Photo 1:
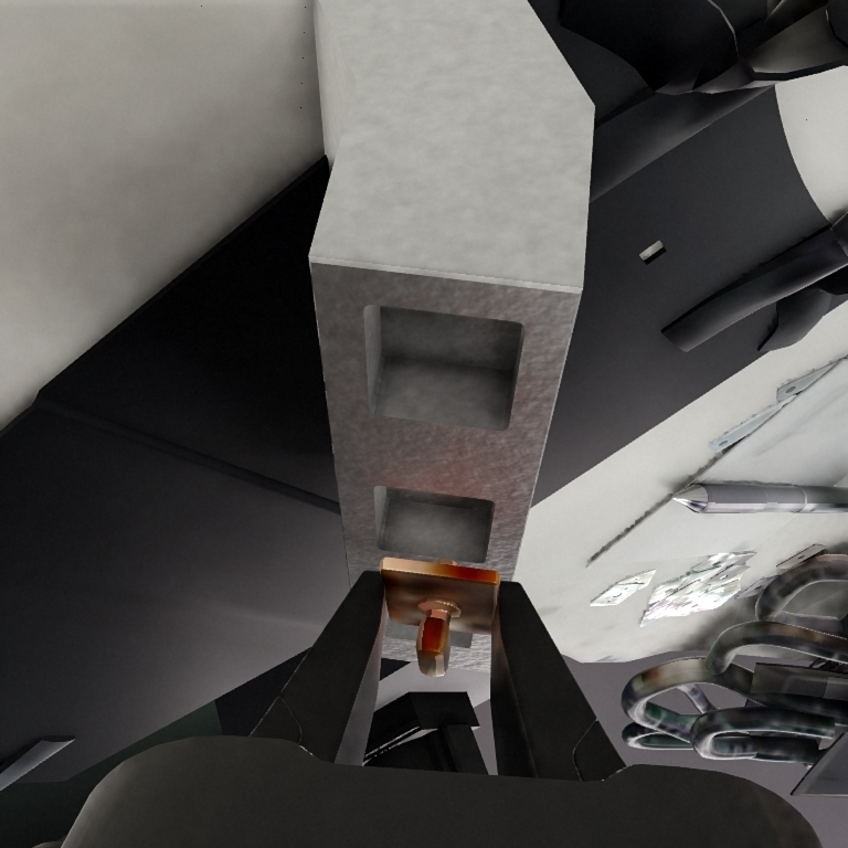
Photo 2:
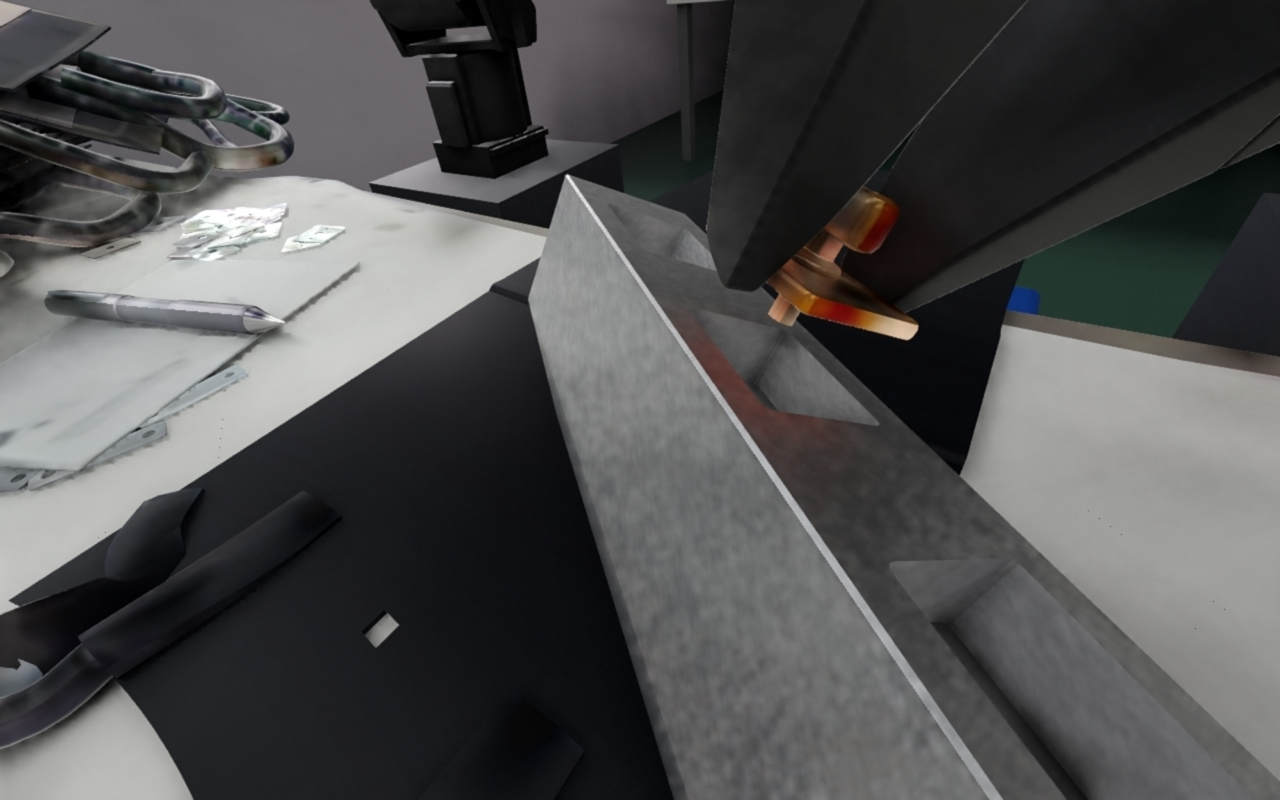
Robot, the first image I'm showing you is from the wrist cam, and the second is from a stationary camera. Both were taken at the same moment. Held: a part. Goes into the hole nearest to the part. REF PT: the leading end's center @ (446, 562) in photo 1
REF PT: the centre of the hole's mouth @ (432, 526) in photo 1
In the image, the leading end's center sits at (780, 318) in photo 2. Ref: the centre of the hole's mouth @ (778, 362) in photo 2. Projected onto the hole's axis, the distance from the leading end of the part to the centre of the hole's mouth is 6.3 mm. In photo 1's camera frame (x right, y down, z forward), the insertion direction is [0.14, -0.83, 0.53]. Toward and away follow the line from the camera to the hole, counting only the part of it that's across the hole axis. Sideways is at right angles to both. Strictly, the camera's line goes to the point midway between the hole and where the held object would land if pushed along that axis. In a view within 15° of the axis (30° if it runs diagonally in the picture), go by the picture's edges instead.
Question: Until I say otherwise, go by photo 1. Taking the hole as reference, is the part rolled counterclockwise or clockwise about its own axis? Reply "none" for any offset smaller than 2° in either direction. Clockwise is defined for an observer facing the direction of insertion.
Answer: counterclockwise
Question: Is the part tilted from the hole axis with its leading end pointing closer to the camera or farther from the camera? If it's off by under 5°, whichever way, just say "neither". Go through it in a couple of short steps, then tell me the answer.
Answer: Leading end at (446, 562)
10 mm back along its center line: (438, 615)
If it were straight, that would be at (439, 615)
The difference has a component of 0.2 px farther from the camera
At about 2.13 px/mm, that's 0.2 / 2.13 = 0.1 mm
Its rear end leans asin(0.1 / 10) = 1° that way, so its leading end points closer to the camera
So: neither
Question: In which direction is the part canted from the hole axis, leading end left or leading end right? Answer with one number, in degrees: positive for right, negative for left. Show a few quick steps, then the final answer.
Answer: Leading end at (446, 562)
10 mm back along its center line: (438, 615)
If it were straight, that would be at (439, 615)
The difference has a component of 0.7 px left
At about 5.78 px/mm, that's 0.7 / 5.78 = 0.1 mm
Its rear end leans asin(0.1 / 10) = 1° that way, so its leading end points right
So: 1
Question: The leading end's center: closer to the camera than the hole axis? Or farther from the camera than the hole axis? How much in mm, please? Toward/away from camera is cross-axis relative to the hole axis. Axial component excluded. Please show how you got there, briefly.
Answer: Photo 1: leading end at (446, 562), hole at (432, 526)
Photo 2: leading end at (780, 318), hole at (778, 362)
Let g be the gap along the axis, d the offset away from photo 1's camera, and s the offset to the right in photo 1
s ≈ 3.4 mm
In photo 1 it looks 5.9 mm out along the axis: 0.9 g + 0.44 d = 5.9
In photo 2 it looks -2.9 mm across the axis (right is positive): -0.67 d - 0.74 s = -2.9
Solving: g = 6.3 mm, d = 0.6 mm
So: farther, 0.6 mm
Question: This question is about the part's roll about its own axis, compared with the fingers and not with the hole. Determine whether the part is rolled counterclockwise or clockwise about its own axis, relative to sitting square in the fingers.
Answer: counterclockwise
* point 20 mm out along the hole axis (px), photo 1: (416, 631)
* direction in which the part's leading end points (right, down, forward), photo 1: [0.15, -0.84, 0.53]
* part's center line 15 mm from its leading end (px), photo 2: (840, 215)
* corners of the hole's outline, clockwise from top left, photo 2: (685, 305), (787, 330), (883, 426), (765, 409)
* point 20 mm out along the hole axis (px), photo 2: (855, 234)
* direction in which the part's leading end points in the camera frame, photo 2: [-0.38, 0.79, 0.48]
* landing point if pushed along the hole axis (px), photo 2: (758, 356)
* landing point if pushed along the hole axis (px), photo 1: (450, 531)
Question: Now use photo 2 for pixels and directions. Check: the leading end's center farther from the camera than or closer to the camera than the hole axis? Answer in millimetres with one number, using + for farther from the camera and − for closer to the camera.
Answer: -1.8
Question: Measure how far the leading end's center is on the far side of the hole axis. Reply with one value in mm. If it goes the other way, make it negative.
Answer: -1.8
